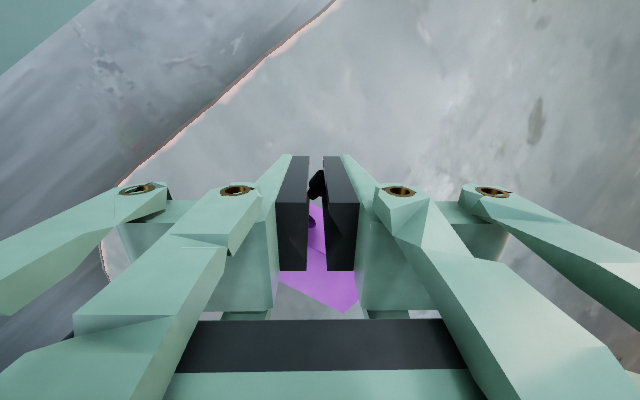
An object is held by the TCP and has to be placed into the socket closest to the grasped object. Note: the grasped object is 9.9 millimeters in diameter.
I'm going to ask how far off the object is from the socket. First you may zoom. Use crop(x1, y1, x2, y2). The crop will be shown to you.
crop(240, 140, 340, 240)
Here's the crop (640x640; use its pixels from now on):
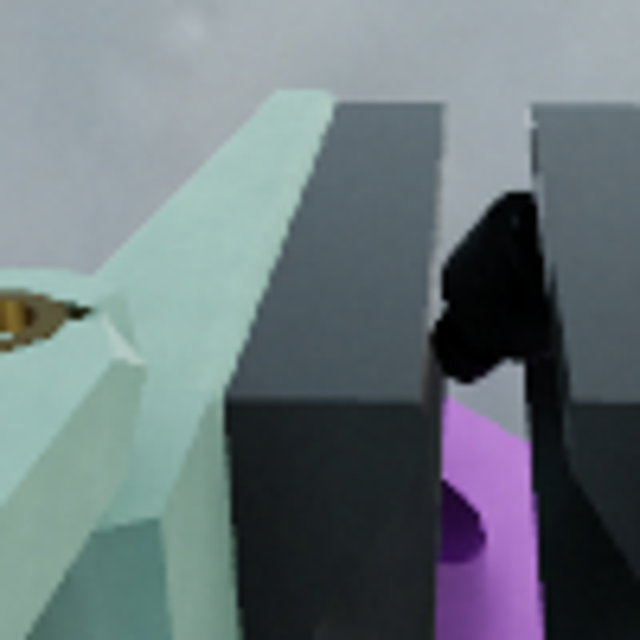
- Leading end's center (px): (454, 356)
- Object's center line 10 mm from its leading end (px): (522, 281)
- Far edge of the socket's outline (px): (446, 480)
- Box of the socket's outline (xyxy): [364, 462, 486, 564]
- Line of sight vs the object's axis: 43.9°
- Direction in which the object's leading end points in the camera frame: [-0.49, 0.50, 0.71]
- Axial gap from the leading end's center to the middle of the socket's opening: 12.6 mm
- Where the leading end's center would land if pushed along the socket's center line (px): (374, 477)
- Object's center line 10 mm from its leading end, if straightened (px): (524, 250)
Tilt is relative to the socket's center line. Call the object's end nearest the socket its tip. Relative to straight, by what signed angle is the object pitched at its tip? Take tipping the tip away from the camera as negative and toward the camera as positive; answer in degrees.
-18.6°
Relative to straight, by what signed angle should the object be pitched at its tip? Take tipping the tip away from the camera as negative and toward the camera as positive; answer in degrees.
+18.6°
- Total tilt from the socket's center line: 19.7°
